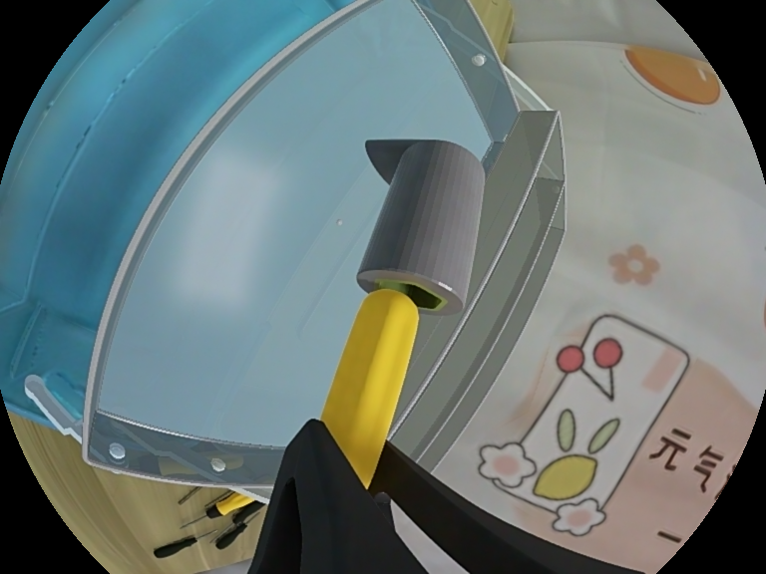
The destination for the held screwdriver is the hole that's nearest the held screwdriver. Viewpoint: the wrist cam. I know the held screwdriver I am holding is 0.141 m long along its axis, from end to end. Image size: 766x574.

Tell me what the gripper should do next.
Tilt the held screwdriver's tail end 9° away from the viewer, pivoting on its leading end. Move the held screwdriver 4 mm to the right and 2 mm toward the viewer. Then guide it straight in.
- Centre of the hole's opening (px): [408, 296]
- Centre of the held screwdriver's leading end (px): [394, 296]
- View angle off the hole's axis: 72°
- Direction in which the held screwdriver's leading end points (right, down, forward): [0.28, -0.84, 0.47]

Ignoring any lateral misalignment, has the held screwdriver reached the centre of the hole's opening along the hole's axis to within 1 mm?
Yes
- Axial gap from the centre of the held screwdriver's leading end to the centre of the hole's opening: 1 mm
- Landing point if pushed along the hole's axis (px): [395, 294]
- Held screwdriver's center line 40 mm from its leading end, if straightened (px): [352, 429]
